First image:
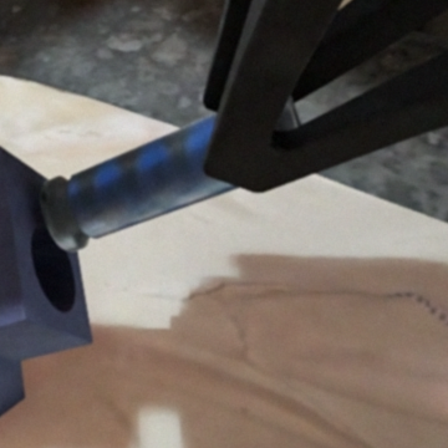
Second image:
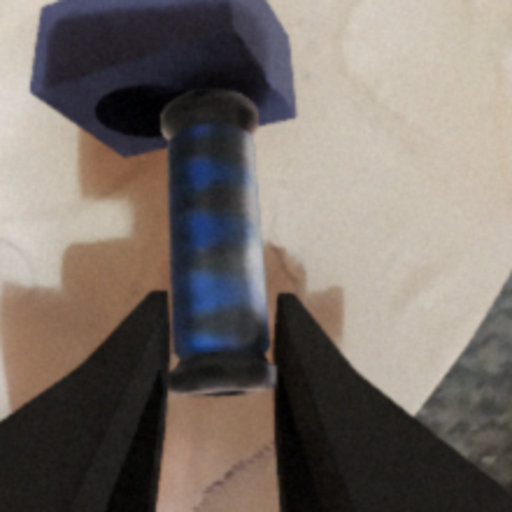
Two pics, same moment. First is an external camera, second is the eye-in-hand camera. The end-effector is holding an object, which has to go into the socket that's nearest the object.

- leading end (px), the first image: x=58, y=217
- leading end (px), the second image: x=209, y=111
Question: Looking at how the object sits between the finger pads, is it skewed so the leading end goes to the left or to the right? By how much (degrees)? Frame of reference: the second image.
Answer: left, 4.8 degrees
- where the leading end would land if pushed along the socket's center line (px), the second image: x=209, y=100
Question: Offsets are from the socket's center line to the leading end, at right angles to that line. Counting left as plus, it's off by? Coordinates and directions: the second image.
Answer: -13 mm
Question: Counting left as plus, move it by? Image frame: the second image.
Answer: 13 mm
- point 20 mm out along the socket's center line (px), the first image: x=127, y=244
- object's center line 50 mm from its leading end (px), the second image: x=221, y=349
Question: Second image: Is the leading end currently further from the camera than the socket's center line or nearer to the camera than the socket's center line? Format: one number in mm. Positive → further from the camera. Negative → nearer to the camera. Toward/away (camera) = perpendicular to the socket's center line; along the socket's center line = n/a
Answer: -5
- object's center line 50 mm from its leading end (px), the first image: x=257, y=139
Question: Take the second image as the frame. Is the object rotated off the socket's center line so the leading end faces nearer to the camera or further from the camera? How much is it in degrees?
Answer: further, 1.0 degrees
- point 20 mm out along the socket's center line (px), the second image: x=148, y=197
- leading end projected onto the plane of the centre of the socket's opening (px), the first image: x=48, y=220
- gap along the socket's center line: 3 mm
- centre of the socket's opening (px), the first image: x=54, y=268
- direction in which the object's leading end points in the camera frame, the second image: [-0.07, -0.93, 0.35]
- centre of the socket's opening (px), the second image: x=149, y=113
